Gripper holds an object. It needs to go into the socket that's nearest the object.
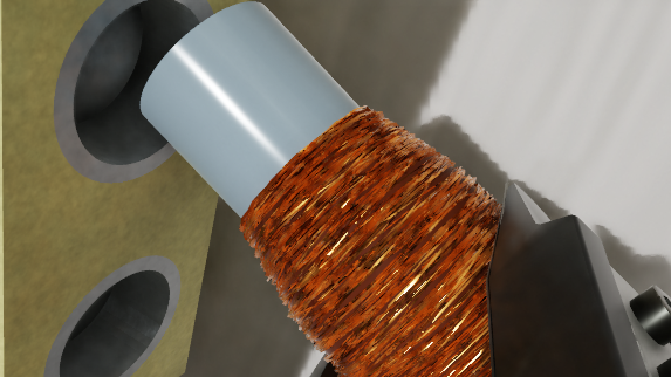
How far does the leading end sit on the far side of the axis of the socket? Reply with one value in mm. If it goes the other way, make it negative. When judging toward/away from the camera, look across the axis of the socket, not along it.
0.7

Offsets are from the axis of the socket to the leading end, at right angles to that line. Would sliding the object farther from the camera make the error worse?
Yes

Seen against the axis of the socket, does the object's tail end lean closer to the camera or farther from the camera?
Farther

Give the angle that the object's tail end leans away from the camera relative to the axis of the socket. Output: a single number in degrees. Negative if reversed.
12

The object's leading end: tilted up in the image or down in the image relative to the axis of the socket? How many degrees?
19° up

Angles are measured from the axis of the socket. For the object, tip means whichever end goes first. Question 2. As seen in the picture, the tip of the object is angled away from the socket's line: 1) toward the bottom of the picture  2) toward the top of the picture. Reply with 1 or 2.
2
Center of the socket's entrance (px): (146, 85)
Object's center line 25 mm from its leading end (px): (320, 183)
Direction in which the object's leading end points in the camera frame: [-0.68, -0.73, -0.04]
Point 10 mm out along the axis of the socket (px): (198, 113)
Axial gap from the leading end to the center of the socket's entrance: 7.2 mm
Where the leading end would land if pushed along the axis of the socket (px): (170, 44)
